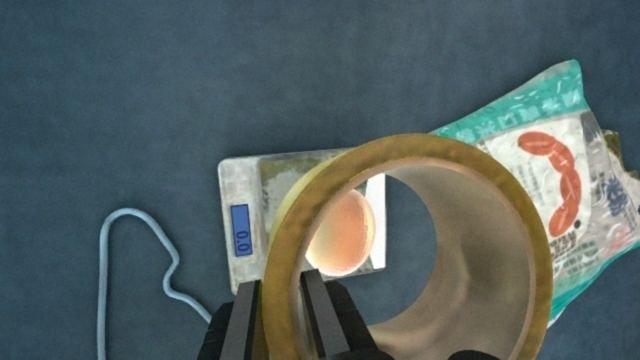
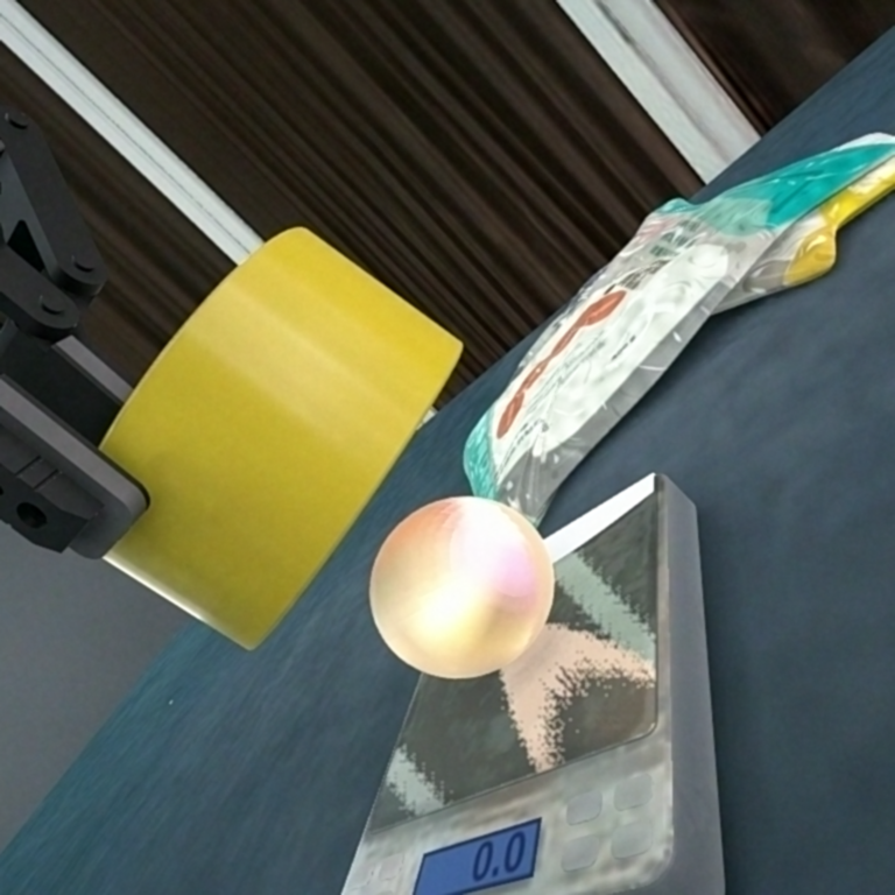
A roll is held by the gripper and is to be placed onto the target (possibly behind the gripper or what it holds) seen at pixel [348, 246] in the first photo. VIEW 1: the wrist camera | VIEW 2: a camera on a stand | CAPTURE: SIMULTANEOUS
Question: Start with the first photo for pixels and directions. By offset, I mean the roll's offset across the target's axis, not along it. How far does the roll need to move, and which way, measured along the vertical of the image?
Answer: 4.9 mm toward the bottom

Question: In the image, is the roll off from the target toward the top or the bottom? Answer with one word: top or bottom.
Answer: top

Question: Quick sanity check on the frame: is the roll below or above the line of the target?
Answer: Above

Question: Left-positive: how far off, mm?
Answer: -5.4 mm

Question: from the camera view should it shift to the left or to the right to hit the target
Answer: to the left

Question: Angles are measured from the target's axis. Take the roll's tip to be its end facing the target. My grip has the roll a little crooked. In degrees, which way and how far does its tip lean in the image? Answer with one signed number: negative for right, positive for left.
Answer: -2°

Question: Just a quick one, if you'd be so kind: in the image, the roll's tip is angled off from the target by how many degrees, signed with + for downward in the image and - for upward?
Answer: +9°
